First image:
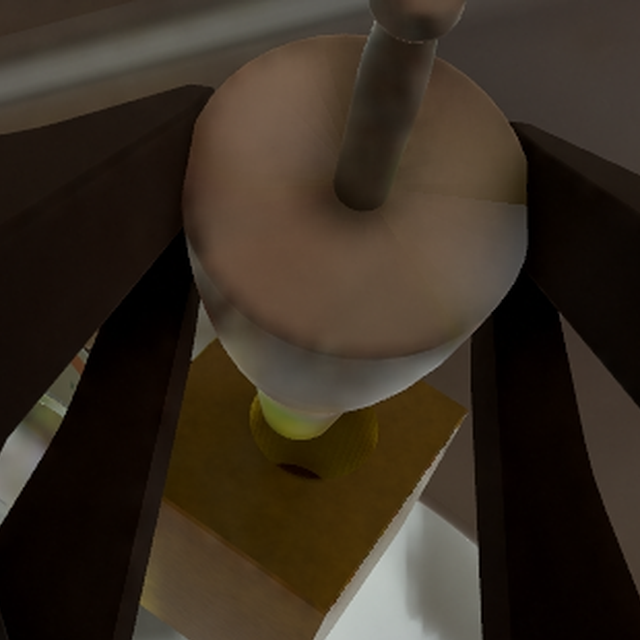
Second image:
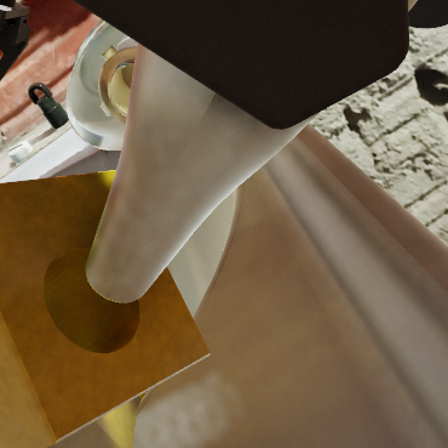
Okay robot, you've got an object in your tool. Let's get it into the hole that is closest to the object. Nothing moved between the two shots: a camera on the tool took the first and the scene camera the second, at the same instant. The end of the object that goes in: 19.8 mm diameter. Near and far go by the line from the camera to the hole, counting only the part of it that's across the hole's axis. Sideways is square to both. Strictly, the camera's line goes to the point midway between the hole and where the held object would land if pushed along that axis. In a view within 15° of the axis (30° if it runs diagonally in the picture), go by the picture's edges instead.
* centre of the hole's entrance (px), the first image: [314, 421]
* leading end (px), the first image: [299, 403]
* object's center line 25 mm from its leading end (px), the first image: [313, 353]
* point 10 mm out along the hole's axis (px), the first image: [326, 387]
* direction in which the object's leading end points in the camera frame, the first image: [-0.11, 0.26, 0.96]
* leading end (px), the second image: [115, 277]
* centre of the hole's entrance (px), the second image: [94, 298]
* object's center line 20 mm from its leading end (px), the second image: [158, 199]
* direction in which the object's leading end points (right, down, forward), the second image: [-0.40, 0.65, 0.64]
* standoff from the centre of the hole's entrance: 4.5 mm
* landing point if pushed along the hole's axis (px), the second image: [102, 287]
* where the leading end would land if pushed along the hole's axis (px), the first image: [294, 418]
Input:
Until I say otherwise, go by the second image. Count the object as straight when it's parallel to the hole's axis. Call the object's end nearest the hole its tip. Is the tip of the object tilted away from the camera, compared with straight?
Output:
Yes
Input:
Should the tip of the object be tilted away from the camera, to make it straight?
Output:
No
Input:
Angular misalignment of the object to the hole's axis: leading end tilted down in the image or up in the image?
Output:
down
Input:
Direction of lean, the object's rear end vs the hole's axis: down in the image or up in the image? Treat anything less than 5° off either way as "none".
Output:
up
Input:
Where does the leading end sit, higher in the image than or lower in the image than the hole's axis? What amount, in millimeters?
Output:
0.9 mm higher
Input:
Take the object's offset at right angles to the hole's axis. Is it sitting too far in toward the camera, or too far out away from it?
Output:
Too far out away from it
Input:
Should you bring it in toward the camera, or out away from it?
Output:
In toward the camera
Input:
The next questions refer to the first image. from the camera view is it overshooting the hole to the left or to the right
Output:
to the left
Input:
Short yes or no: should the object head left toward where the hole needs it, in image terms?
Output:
No
